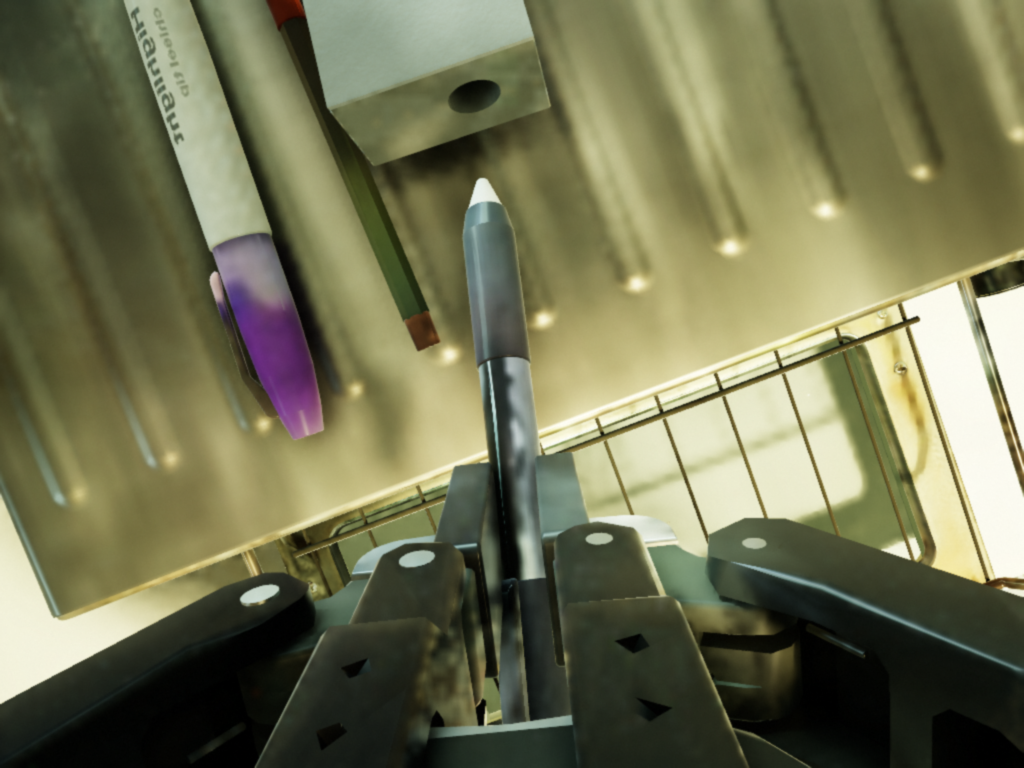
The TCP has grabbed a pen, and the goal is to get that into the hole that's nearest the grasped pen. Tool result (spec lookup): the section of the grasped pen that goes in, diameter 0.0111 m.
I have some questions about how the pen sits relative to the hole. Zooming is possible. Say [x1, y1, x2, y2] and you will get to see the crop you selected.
[270, 10, 640, 380]
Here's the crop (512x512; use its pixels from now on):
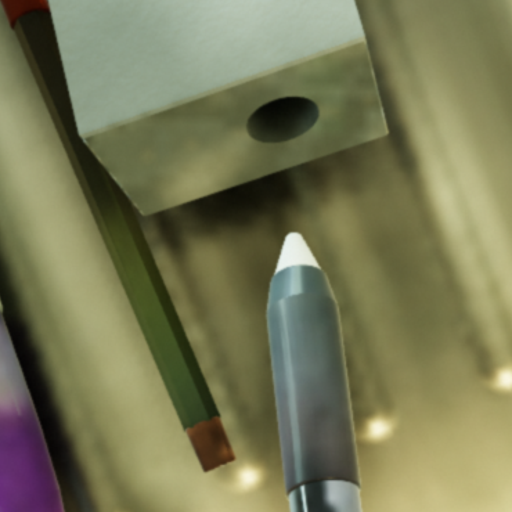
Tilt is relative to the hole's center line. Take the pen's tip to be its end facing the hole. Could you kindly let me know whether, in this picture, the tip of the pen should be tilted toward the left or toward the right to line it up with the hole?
The tip should be tilted toward the left.
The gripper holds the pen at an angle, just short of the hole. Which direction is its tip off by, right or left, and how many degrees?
Right, 7 degrees
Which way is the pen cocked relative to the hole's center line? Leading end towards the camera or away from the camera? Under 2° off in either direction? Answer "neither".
away
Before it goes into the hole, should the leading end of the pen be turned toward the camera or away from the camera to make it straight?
toward
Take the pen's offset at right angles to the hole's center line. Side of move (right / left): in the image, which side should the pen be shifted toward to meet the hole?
Right
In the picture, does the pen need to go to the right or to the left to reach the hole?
It needs to go to the right.
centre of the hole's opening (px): [282, 120]
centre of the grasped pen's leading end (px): [293, 236]
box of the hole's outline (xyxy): [246, 96, 319, 142]
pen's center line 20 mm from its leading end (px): [306, 347]
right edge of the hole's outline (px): [319, 110]
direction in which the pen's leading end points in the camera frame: [-0.11, -0.93, 0.34]
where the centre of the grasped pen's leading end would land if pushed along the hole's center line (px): [264, 127]
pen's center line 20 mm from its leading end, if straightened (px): [324, 352]
